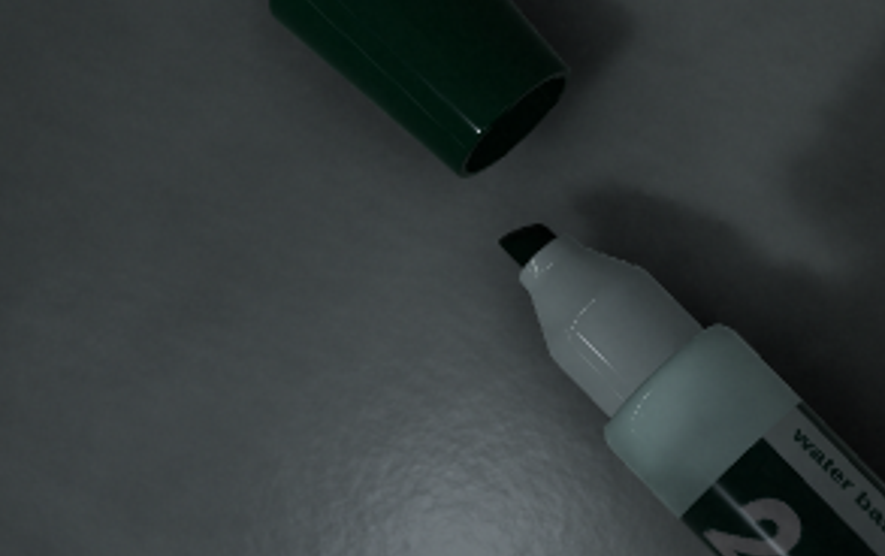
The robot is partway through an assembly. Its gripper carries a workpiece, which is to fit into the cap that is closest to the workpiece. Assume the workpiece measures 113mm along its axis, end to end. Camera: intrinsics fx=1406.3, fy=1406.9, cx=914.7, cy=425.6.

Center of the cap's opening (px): (516, 124)
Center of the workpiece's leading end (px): (507, 229)
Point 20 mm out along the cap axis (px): (660, 268)
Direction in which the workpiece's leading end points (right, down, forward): [-0.70, -0.72, -0.04]
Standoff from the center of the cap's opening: 6 mm
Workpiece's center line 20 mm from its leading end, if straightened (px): (649, 368)
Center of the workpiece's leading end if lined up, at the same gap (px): (562, 170)
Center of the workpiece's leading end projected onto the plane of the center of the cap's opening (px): (462, 184)
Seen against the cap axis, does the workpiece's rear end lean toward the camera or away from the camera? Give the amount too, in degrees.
Toward, 5°
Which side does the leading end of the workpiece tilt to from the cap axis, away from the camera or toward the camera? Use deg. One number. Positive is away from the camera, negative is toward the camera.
5
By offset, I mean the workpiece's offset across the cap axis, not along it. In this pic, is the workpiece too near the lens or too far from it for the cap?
Too far
